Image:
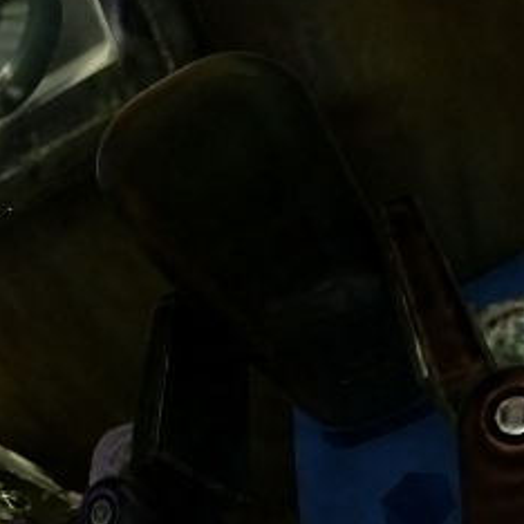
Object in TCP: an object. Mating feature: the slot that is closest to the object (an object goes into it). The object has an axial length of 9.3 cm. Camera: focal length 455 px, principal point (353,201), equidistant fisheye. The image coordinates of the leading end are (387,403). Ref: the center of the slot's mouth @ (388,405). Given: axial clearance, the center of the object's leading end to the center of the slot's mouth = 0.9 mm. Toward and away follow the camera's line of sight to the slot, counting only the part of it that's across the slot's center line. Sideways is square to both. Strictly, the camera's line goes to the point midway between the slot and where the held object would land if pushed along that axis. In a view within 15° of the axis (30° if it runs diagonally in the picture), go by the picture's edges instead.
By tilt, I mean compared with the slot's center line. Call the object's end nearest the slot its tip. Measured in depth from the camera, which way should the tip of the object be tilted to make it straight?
Toward the camera
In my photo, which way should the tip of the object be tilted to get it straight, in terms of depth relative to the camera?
Toward the camera
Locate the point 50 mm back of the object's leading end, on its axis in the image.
(297,287)
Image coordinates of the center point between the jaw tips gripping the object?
(299,279)
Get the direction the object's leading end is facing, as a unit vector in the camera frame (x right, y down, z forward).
[0.38, 0.73, 0.56]
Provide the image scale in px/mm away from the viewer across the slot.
2.7
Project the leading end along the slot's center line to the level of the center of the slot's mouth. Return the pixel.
(388,405)
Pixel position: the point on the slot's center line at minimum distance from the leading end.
(387,403)
